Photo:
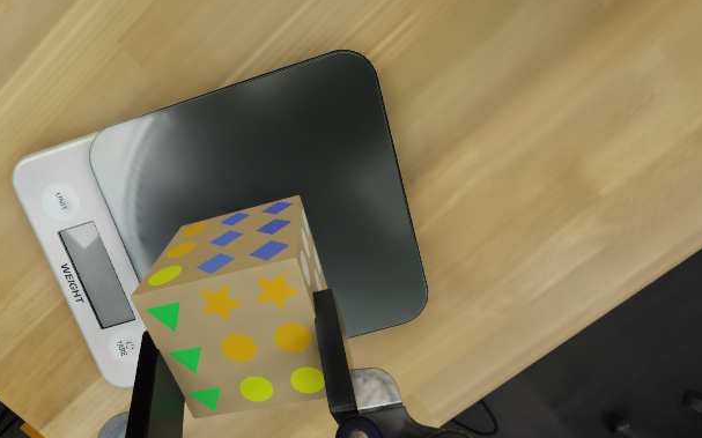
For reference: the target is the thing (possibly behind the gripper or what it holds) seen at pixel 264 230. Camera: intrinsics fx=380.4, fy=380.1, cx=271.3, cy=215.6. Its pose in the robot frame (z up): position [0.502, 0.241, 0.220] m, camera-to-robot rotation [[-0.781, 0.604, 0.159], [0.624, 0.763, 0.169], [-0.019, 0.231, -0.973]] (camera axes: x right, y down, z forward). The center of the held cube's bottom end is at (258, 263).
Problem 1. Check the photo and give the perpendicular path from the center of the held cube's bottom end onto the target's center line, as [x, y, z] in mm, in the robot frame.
[-6.8, -5.5, 0.0]
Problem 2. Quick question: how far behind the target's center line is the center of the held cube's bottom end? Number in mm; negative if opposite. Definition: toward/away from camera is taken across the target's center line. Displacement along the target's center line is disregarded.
9
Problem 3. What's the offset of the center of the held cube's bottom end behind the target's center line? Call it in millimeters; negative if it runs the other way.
9
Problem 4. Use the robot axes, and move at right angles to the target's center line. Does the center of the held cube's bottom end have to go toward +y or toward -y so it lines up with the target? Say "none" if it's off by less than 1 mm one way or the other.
-y
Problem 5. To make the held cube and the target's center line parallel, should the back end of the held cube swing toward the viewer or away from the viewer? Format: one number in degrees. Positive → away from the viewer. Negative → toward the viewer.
-10
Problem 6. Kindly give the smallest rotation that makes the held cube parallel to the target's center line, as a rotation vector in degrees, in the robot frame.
[5, -9, 0]
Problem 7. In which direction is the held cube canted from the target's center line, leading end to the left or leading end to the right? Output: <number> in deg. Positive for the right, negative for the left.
2
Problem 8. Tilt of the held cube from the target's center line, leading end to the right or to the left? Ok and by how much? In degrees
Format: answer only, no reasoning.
right, 2°
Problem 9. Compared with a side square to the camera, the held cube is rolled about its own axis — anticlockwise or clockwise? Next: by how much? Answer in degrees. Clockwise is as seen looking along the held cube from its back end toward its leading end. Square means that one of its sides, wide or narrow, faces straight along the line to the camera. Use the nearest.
anticlockwise, 29°
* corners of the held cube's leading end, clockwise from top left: (181, 225), (299, 194), (331, 300), (223, 322)
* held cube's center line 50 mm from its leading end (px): (241, 336)
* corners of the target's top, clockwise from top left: (75, 136), (369, 37), (436, 316), (180, 384)
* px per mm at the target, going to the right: 1.9
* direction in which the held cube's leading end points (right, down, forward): [0.08, -0.39, 0.92]
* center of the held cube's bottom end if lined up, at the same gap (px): (262, 246)
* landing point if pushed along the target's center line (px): (261, 246)
